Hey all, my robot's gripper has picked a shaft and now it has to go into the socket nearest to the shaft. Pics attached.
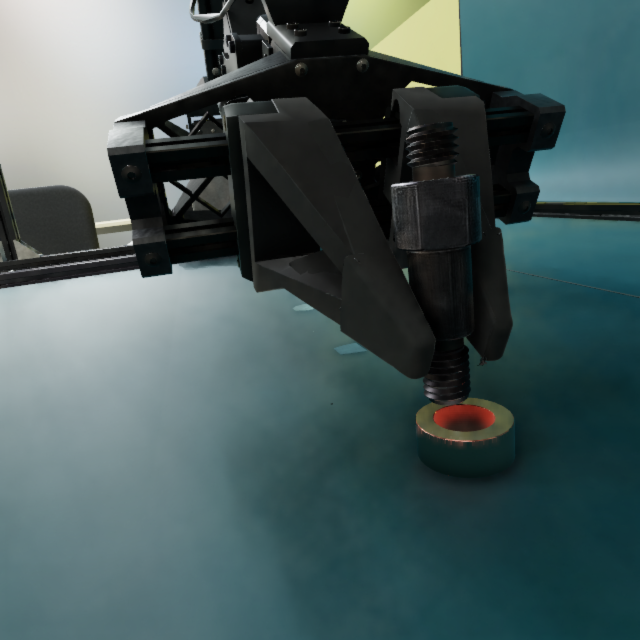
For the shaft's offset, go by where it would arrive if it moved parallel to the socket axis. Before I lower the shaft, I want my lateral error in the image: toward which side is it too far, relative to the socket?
The left.
